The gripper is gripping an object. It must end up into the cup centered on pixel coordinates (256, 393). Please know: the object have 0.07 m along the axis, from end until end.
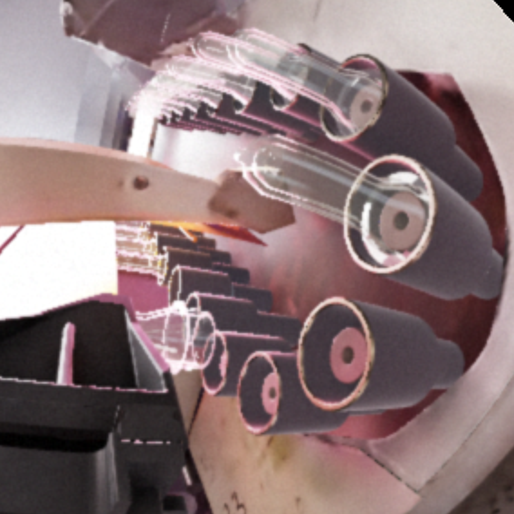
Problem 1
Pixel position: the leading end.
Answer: [202, 340]

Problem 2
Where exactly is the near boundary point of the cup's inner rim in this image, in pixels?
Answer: [276, 397]

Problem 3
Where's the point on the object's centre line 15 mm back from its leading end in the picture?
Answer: [170, 336]

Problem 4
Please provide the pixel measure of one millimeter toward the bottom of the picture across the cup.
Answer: 2.2

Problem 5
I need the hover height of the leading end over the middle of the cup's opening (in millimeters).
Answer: 27.6 mm

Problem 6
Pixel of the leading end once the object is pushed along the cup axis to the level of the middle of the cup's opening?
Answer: [257, 345]
